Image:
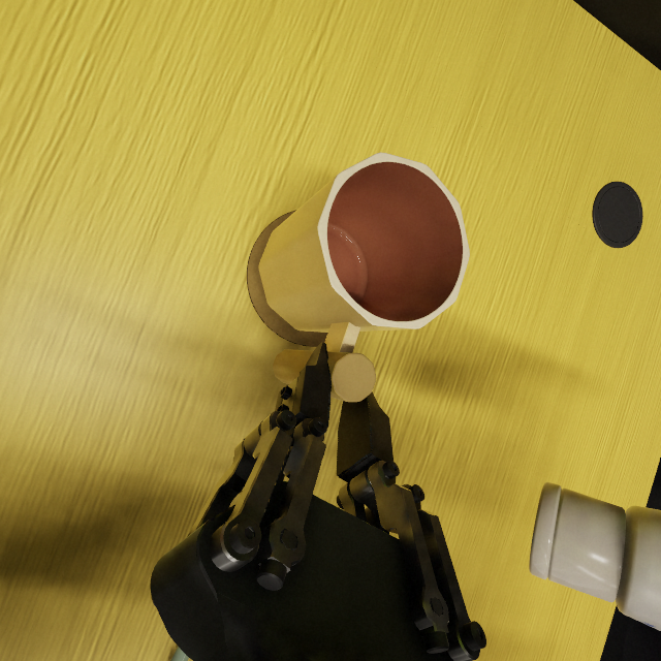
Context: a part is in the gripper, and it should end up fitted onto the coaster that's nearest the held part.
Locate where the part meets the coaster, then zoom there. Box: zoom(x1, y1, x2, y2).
zoom(170, 90, 460, 380)
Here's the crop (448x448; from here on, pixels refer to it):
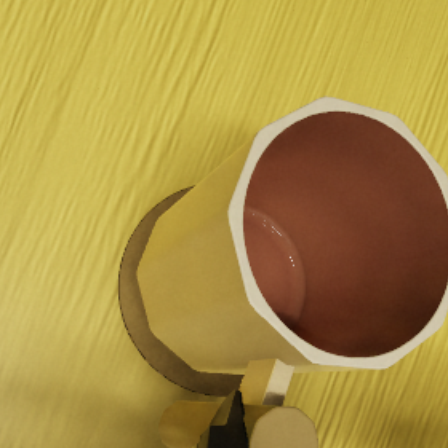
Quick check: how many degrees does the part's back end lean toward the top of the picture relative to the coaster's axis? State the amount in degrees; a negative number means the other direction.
1
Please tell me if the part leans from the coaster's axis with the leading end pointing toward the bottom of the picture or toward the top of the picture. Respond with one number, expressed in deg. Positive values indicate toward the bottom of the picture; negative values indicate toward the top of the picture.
1
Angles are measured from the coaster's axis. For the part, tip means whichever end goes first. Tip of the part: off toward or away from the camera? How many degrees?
Toward, 8°
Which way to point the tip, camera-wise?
Away from the camera.
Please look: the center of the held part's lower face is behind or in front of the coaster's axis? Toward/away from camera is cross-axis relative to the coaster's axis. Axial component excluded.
In front
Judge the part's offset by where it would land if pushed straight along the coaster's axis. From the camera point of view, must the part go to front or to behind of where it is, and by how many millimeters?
To behind, 3.3 mm
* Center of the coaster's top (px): (227, 290)
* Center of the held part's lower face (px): (227, 284)
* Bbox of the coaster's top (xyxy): [118, 183, 325, 397]
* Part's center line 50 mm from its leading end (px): (277, 265)
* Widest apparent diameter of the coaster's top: 215 px
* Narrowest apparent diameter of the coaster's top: 204 px
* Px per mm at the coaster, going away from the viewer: 2.0
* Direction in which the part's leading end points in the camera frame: [-0.40, 0.02, 0.91]
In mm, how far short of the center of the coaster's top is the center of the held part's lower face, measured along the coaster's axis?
Unclear at this size: probably 0 to 23 mm. A closer look would settle it.
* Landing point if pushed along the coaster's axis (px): (219, 287)
